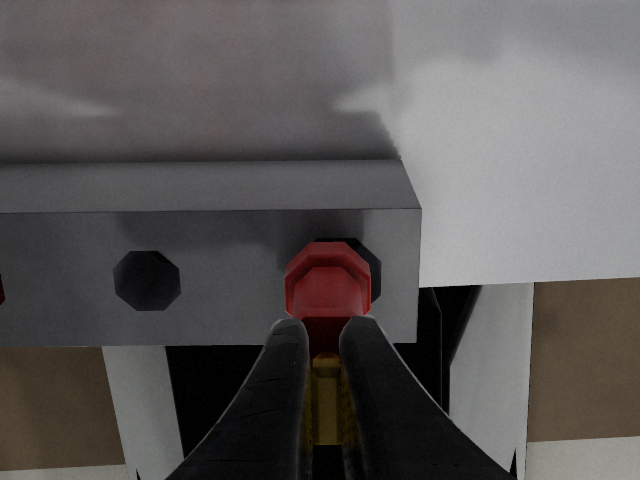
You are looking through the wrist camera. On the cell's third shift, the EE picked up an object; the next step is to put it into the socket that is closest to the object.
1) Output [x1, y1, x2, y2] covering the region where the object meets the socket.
[110, 140, 450, 480]
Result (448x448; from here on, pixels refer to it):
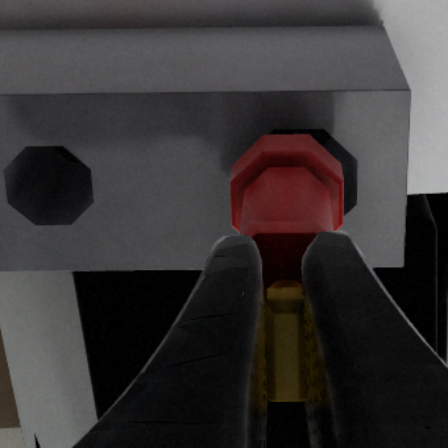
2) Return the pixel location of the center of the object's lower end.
(286, 183)
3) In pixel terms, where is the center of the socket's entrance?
(298, 183)
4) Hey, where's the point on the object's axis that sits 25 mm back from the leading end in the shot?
(286, 246)
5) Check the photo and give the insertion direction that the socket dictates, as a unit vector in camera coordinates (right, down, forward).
[0.00, -0.37, 0.93]
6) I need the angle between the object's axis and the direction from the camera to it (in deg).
23
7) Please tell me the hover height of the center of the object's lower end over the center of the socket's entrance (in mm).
6.0
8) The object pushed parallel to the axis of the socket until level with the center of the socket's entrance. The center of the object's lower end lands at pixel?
(286, 169)
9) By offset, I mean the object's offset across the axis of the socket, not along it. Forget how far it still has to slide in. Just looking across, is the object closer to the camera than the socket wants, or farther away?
closer
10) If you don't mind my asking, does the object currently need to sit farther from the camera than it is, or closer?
farther
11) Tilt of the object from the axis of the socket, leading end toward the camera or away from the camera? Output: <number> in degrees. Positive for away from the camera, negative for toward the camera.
+2
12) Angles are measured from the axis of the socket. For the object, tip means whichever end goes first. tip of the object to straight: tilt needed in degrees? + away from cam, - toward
-2°
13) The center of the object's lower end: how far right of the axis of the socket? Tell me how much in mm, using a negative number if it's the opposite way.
-2.1
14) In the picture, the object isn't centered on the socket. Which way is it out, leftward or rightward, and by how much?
Leftward, 2.1 mm
